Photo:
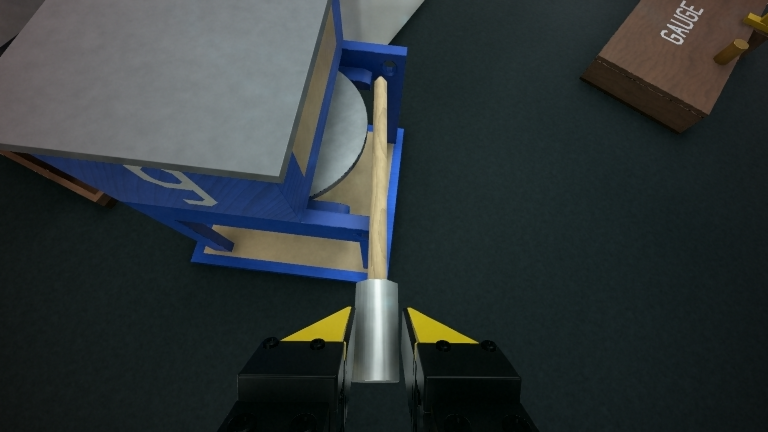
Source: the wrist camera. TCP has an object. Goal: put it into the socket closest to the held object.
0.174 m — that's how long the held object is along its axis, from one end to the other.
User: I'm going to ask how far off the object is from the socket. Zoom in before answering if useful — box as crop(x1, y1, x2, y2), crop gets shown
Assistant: crop(330, 20, 430, 120)
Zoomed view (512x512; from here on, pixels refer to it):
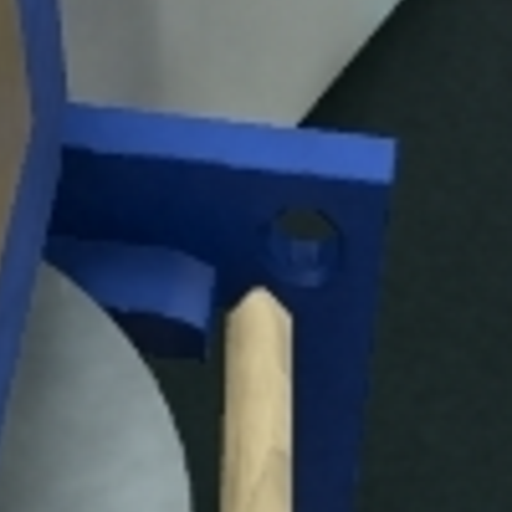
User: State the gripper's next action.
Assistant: Swing the object's tail end 5 degrees left and 11 degrees to the far side, pivoting on its leading end. Move the object 4.3 mm right and 2.0 mm to the far side. Then guide it straight in.
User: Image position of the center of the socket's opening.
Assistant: (302, 247)
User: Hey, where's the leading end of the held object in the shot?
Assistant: (260, 300)
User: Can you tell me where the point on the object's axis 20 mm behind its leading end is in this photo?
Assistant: (258, 403)
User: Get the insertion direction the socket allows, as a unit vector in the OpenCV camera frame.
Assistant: [0.11, -0.93, 0.35]
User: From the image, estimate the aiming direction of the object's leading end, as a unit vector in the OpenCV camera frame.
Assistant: [0.01, -0.86, 0.51]
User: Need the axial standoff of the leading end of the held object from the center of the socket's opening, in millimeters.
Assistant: 12.2
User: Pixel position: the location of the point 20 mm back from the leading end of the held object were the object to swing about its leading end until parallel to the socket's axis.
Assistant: (241, 424)
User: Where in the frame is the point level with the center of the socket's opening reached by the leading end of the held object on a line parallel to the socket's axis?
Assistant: (271, 229)
